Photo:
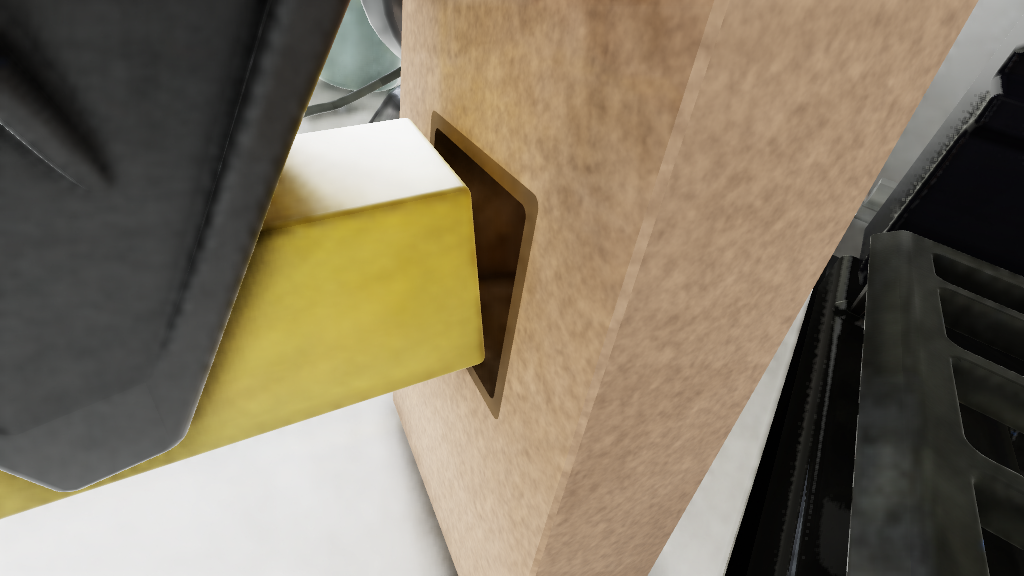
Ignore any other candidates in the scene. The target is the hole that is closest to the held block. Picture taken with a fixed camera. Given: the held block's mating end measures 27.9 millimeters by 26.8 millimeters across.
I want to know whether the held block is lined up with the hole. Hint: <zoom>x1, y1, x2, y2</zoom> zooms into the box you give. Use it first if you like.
<zoom>140, 50, 660, 570</zoom>
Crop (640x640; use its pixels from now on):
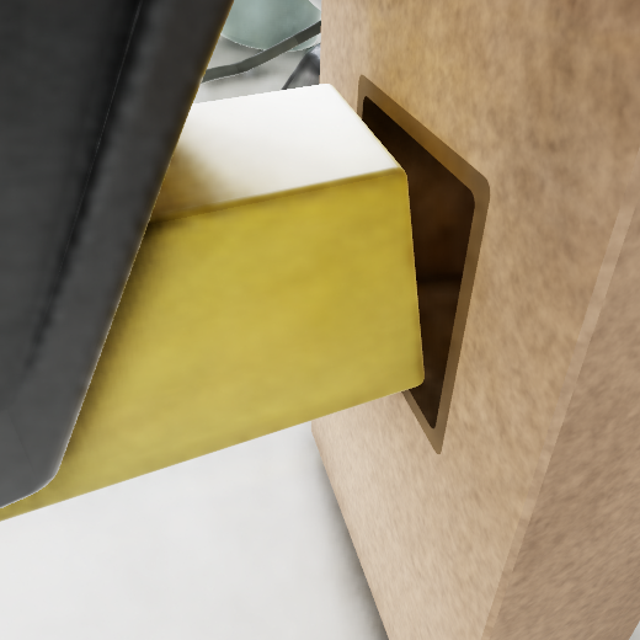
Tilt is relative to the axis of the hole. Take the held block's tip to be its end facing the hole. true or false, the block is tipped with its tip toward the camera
true
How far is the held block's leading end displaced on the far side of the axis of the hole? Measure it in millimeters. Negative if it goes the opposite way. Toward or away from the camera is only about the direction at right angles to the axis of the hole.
-2.9
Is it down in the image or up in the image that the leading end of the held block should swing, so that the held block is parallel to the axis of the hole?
down
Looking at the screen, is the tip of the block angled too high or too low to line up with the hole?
Too high
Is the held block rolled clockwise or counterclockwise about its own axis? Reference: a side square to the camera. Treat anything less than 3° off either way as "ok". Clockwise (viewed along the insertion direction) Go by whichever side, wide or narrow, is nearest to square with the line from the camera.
clockwise
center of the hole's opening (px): [397, 255]
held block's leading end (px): [379, 228]
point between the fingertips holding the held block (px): [16, 383]
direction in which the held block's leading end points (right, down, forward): [0.92, -0.26, 0.30]
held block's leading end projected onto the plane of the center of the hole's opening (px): [403, 226]
